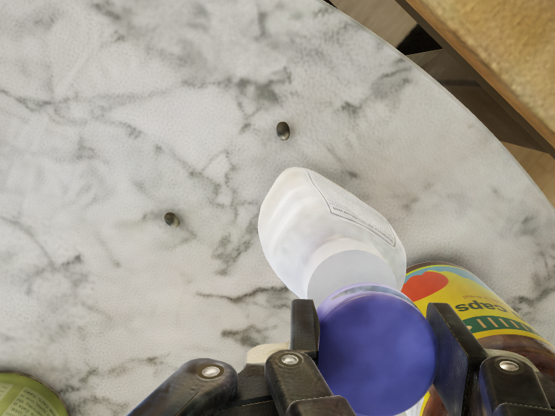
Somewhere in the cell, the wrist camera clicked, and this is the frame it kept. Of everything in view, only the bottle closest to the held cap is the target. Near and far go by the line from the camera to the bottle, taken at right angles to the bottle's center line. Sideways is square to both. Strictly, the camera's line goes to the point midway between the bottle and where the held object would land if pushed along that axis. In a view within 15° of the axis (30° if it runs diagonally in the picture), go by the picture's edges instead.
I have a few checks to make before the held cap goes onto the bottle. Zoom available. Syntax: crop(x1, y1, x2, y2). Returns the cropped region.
crop(240, 146, 510, 416)
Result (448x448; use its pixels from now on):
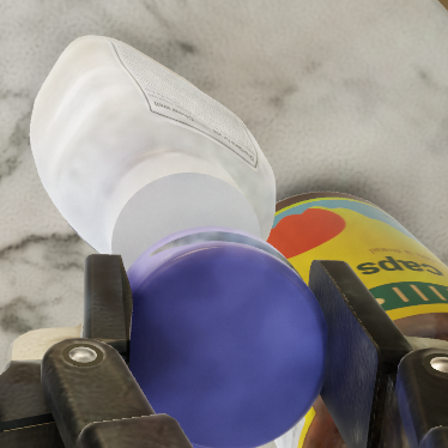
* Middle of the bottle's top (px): (186, 244)
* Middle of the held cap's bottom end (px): (210, 323)
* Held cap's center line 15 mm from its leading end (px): (224, 355)
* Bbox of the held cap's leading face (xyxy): [111, 224, 310, 419]
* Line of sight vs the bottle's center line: 25°
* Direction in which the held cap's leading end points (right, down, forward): [0.01, -0.12, 0.99]
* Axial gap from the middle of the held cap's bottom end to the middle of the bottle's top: 31.1 mm
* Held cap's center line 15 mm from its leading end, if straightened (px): (227, 364)
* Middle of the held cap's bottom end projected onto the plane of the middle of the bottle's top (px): (184, 257)
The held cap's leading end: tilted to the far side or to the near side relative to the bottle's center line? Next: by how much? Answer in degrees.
Far side, 7°
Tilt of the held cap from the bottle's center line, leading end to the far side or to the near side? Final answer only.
Far side
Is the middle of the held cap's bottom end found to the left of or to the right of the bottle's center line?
Left
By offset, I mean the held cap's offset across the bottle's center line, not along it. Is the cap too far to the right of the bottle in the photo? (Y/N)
N
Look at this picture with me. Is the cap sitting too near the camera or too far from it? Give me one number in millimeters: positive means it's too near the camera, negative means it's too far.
-2.8 mm
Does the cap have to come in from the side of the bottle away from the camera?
Yes
